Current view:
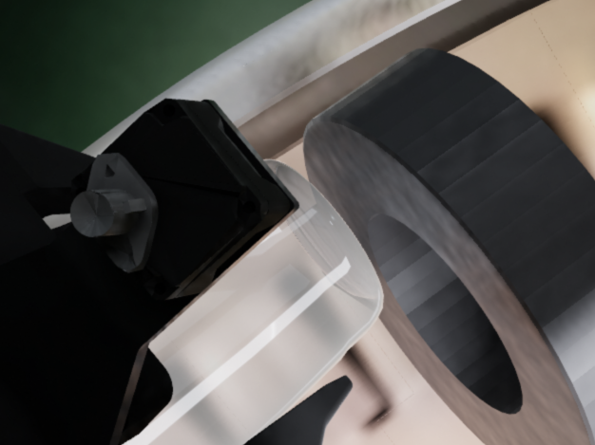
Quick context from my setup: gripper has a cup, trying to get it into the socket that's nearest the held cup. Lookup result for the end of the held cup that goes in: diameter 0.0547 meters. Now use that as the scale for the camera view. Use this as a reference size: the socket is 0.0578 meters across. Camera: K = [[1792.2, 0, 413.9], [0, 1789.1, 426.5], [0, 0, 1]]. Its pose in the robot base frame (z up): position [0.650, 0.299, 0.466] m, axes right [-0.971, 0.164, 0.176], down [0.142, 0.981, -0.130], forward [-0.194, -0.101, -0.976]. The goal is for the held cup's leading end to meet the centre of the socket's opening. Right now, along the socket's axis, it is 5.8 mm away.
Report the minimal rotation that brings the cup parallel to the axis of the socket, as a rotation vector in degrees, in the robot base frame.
[0, -1, -2]
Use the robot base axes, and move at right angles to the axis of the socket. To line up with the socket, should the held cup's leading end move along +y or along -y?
+y
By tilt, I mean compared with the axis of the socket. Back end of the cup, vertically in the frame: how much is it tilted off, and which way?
2°, down
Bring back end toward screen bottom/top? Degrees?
Toward screen top, 2°
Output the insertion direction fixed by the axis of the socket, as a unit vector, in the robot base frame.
[-0.88, -0.47, 0.00]
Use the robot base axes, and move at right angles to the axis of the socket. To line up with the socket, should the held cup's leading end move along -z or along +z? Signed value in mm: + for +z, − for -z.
+18.4
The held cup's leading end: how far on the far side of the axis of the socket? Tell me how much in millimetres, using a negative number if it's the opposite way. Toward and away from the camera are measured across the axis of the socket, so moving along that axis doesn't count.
+21.0
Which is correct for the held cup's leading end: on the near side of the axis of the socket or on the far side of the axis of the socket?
far side
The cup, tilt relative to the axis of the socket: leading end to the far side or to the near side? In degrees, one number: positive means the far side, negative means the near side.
-1
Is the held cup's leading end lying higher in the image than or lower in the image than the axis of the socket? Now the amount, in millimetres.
32.6 mm higher
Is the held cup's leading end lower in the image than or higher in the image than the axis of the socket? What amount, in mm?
32.6 mm higher
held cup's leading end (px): (327, 232)
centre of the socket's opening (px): (443, 315)
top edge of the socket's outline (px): (371, 215)
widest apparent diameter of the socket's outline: 244 px
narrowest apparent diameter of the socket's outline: 65 px
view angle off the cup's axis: 77 degrees
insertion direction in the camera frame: [0.78, -0.59, 0.22]
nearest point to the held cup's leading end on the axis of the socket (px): (424, 329)
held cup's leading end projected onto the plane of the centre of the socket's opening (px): (346, 219)
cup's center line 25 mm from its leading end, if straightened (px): (246, 290)
